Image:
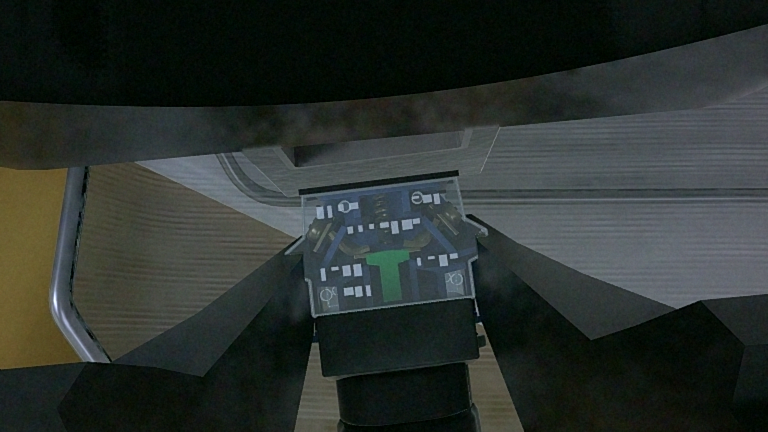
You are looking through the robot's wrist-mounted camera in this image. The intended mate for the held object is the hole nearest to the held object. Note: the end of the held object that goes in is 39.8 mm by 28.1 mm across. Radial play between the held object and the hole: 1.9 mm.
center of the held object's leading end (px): (379, 189)
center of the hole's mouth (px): (373, 138)
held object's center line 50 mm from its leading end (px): (407, 421)
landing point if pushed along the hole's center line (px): (373, 130)
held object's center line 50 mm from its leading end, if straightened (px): (406, 427)
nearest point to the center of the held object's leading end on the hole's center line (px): (379, 195)
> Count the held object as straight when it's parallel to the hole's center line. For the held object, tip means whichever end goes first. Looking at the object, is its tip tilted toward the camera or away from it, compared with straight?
toward
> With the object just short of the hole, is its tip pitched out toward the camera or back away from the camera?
Out toward the camera
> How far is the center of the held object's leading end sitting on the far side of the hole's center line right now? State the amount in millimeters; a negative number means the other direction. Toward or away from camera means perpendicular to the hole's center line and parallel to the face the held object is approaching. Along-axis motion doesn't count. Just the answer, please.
-5.4
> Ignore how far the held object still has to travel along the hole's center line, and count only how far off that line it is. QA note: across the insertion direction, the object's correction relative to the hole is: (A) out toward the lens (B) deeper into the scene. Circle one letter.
B
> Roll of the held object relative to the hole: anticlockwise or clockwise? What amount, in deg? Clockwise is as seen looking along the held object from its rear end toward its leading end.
clockwise, 2 degrees
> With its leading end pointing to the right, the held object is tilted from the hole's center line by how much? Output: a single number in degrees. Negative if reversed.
0
